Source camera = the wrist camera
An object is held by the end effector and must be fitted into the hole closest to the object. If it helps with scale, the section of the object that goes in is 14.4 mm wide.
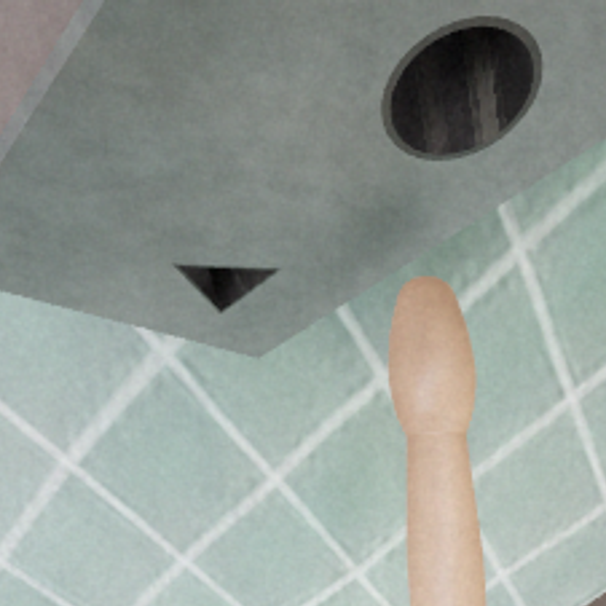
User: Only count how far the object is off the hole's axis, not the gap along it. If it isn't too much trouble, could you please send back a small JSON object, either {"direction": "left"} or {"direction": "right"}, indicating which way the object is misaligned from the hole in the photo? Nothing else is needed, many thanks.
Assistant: {"direction": "left"}
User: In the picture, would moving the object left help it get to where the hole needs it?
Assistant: No
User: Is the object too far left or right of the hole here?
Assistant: left
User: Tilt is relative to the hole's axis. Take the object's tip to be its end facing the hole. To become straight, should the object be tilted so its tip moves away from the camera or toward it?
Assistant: It should be tilted so its tip moves away from the camera.
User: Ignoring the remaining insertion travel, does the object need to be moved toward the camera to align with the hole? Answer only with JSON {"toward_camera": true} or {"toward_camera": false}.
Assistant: {"toward_camera": true}
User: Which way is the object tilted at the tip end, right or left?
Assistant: Right
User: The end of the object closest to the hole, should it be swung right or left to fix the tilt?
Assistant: It should be swung left.
